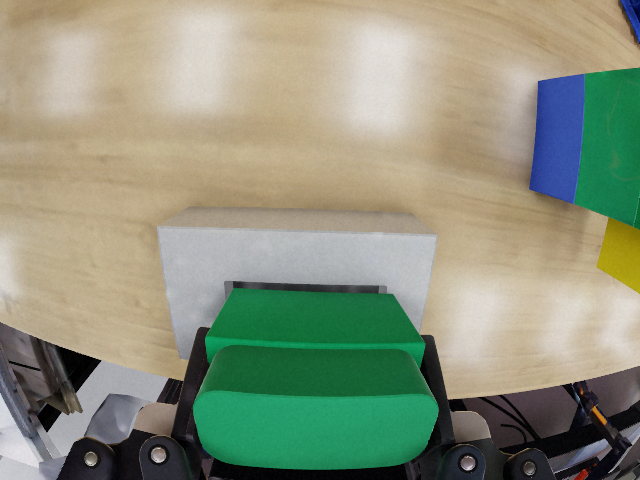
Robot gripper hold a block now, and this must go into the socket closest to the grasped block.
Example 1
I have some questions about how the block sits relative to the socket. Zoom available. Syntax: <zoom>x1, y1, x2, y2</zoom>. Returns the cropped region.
<zoom>170, 170, 480, 480</zoom>
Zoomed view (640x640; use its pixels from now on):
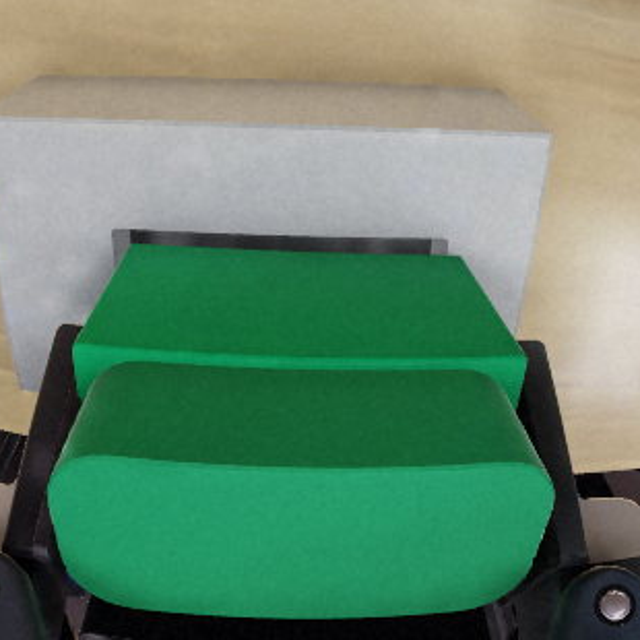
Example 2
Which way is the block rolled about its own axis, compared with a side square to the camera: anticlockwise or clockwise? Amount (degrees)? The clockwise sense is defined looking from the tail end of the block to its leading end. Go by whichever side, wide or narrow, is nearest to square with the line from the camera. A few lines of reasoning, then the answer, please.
Across its leading end, its midline runs from (132, 316) to (452, 326)
Square to the camera, that would run from (133, 326) to (453, 316)
So it's rolled about 4° clockwise
Answer: 4° clockwise
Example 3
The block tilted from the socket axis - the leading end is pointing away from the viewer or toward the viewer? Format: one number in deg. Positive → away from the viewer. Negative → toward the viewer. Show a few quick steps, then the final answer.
Leading end at (293, 324)
50 mm back along its center line: (300, 507)
If it were straight, that would be at (292, 529)
The difference has a component of 20.7 px toward the viewer
At about 4.67 px/mm, that's 20.7 / 4.67 = 4.4 mm
Its tail end leans asin(4.4 / 50) = 5° that way, so its leading end points away from the viewer
Answer: 5
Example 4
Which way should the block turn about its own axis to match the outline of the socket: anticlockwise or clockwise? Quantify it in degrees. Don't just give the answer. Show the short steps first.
Across its leading end, its midline runs from (132, 316) to (452, 326)
Matched to the socket, that would run from (132, 318) to (452, 324)
So it's rolled about 1° clockwise
Answer: 1° anticlockwise
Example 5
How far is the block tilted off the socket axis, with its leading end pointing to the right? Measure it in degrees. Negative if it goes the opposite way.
-1
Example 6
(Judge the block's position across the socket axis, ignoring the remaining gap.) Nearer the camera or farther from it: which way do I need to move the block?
Farther from it.
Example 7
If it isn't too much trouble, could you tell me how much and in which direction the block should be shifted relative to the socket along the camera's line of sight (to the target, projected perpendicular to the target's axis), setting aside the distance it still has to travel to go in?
1.0 mm away from the camera
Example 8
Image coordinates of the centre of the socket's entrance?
(277, 310)
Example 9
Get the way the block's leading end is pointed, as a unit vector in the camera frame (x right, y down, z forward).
[-0.04, -0.23, 0.97]
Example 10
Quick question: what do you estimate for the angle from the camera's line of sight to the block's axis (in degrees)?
29
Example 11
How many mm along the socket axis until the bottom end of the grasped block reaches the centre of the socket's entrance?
6.5 mm
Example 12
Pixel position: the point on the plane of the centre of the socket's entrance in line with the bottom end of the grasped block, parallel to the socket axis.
(293, 306)
